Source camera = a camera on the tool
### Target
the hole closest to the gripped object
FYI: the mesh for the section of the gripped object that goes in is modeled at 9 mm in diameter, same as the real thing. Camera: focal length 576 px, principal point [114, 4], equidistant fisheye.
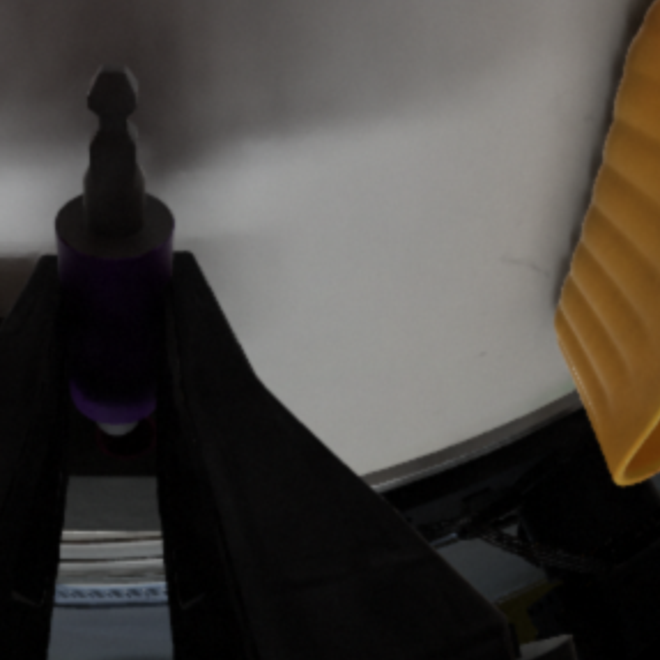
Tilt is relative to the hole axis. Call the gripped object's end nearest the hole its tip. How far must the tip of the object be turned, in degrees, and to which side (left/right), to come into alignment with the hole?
3.3 degrees, right
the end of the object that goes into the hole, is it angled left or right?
left
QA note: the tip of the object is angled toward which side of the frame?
Left
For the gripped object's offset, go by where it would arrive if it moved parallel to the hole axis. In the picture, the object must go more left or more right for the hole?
More right
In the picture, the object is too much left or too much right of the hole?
Too much left
